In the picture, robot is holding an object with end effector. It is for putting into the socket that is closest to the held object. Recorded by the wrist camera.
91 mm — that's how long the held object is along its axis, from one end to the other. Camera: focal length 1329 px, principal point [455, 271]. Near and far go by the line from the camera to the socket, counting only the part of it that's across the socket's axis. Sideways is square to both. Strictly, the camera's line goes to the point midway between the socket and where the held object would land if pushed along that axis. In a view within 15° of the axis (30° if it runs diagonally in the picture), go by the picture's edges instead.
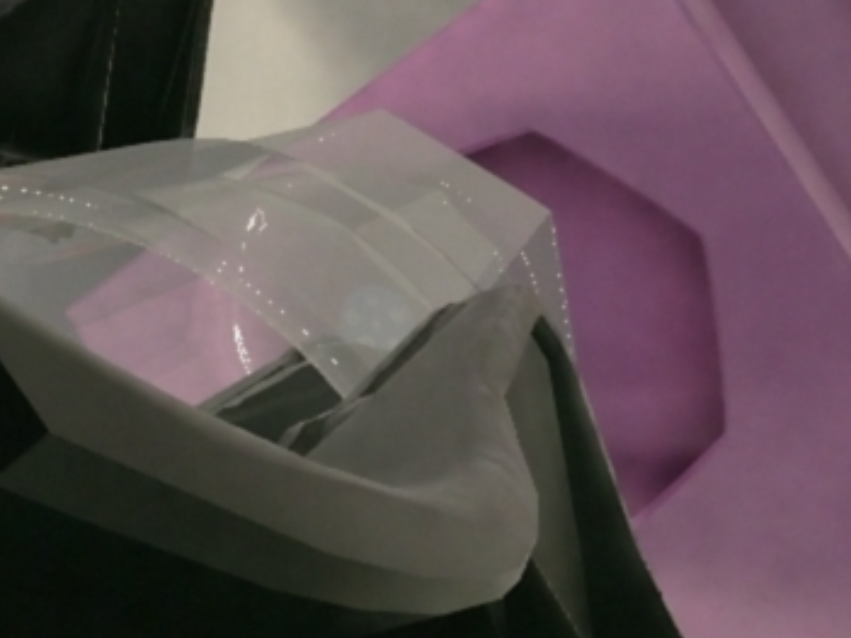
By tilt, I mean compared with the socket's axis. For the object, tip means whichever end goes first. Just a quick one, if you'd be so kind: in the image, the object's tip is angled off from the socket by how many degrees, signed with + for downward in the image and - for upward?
-9°
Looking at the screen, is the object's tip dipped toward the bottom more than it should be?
No
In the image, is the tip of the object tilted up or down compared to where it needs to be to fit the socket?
up
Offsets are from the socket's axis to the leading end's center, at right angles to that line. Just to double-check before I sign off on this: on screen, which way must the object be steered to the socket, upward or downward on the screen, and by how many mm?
Downward, 13.8 mm
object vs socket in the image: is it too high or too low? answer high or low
high
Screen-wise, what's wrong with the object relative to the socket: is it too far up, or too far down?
It's too far up on the screen.
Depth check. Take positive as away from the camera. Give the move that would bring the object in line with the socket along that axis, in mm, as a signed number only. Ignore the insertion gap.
-14.1
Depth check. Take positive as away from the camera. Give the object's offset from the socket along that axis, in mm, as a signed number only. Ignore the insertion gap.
+14.1
